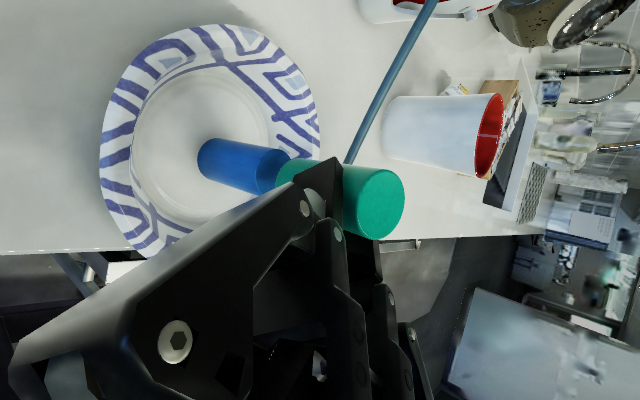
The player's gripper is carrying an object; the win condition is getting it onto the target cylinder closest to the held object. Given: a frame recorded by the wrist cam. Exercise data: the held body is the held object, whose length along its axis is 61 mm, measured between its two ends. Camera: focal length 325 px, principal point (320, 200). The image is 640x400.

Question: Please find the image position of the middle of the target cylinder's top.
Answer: (275, 174)
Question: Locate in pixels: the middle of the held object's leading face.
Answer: (297, 184)
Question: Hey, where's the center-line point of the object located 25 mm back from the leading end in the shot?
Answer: (326, 191)
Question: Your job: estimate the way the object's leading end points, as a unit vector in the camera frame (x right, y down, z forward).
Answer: [-0.61, -0.17, 0.78]
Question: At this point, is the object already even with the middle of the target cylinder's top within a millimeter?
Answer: No
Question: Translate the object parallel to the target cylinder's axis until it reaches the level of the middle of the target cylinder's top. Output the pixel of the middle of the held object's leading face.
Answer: (275, 178)
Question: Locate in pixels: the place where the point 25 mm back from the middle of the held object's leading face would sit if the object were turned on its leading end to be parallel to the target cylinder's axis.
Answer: (334, 194)
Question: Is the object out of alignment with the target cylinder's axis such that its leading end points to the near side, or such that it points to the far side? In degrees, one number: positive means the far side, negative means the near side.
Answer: +13
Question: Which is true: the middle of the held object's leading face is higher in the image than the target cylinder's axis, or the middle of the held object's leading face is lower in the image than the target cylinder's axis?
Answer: Lower
